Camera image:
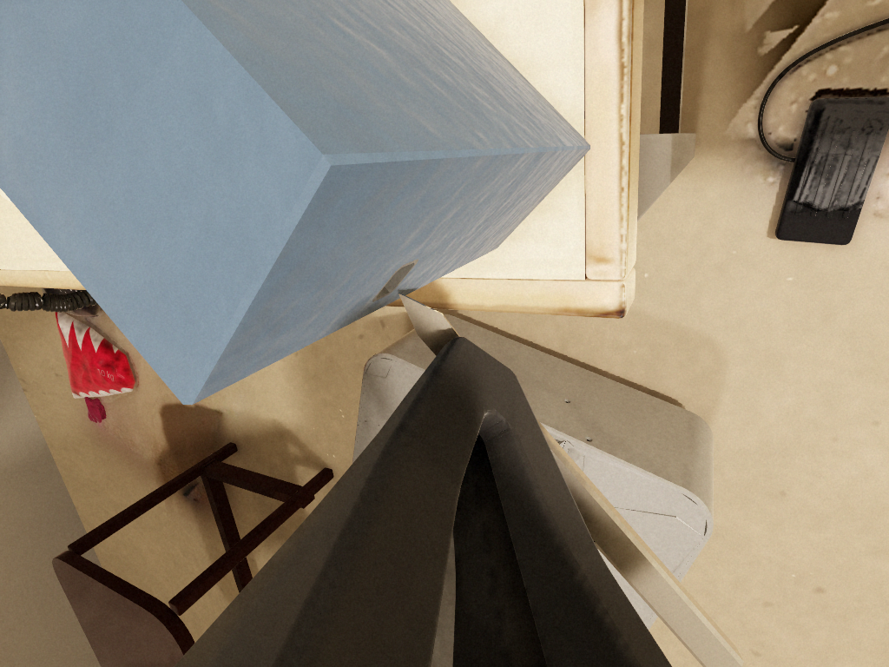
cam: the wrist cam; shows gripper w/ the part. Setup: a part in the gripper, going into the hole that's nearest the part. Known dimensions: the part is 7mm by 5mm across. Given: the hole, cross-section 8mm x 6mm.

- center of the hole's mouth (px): x=395, y=280
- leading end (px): x=399, y=292
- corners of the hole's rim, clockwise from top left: x=398, y=269, x=417, y=261, x=392, y=291, x=373, y=300
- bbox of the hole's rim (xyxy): [373, 261, 417, 300]
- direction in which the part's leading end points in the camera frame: [-0.66, -0.75, -0.10]
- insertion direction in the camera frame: [-0.67, -0.74, 0.07]
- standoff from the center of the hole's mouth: 1.0 mm
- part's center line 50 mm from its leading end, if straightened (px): x=590, y=503
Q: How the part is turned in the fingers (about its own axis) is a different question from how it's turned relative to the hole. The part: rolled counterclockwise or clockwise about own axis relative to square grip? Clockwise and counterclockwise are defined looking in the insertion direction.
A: clockwise
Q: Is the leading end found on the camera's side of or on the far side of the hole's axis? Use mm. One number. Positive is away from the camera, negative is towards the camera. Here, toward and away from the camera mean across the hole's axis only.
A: 4.7
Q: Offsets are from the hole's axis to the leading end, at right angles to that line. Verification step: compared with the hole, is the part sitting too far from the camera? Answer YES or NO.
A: YES
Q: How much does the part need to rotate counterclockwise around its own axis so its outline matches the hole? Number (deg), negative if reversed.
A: 19
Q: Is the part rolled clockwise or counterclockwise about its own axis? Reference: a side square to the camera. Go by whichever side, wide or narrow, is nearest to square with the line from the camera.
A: counterclockwise
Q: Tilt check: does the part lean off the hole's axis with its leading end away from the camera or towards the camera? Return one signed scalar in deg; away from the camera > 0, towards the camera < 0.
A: -10
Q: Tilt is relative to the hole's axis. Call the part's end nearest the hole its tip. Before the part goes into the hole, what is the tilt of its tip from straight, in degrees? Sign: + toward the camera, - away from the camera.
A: +10°
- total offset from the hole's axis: 4.8 mm
